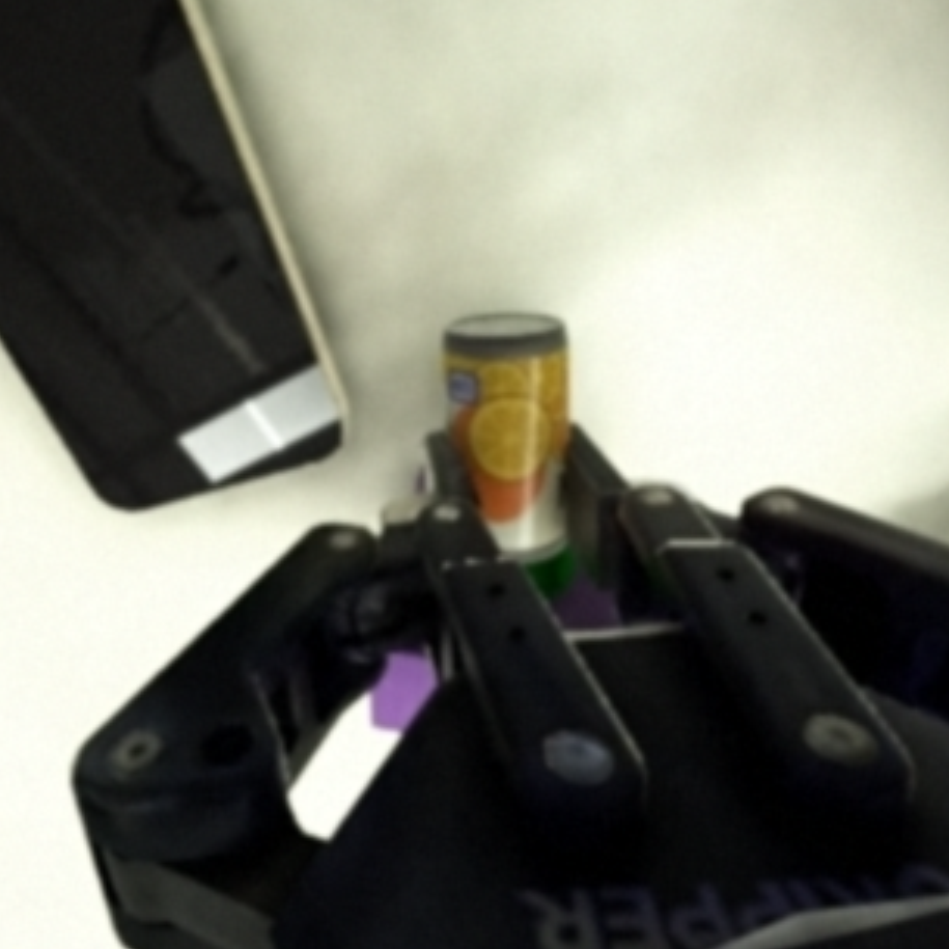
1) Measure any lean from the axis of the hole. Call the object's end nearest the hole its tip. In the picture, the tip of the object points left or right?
right

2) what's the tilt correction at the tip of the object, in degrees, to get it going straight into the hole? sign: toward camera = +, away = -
-12°
